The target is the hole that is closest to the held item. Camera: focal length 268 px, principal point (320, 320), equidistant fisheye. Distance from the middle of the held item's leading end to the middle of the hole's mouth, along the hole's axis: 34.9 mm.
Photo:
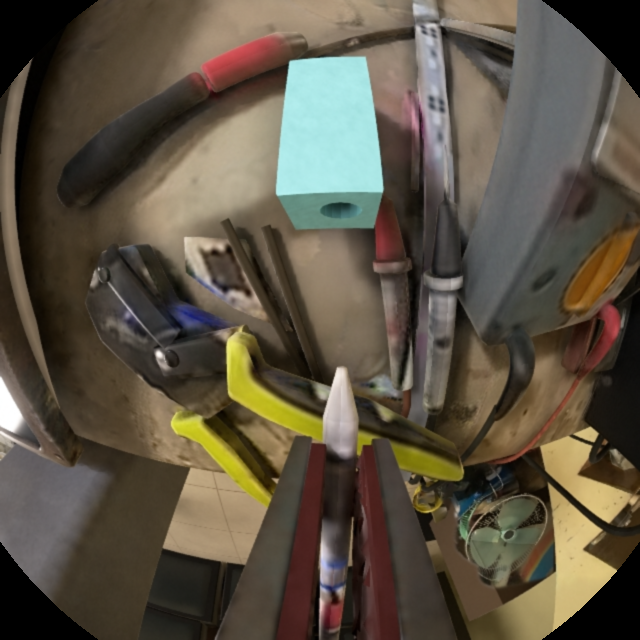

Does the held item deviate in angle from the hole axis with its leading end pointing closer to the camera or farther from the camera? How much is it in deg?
1° farther

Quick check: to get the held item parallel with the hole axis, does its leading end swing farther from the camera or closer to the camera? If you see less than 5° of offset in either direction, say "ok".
ok

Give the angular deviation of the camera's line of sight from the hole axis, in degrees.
65

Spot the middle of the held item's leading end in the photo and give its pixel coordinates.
(341, 366)

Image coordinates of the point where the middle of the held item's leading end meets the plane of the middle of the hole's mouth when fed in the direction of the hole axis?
(341, 201)

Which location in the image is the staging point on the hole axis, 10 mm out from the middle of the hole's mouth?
(341, 251)

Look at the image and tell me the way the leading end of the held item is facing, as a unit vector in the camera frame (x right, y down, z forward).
[0.01, -1.00, 0.05]

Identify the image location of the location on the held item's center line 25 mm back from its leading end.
(338, 476)

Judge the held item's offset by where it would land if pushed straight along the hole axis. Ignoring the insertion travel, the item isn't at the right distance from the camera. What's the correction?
Move it farther from the camera.

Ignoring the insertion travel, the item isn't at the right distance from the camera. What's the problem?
It's too close to the camera.

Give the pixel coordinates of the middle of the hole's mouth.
(340, 210)
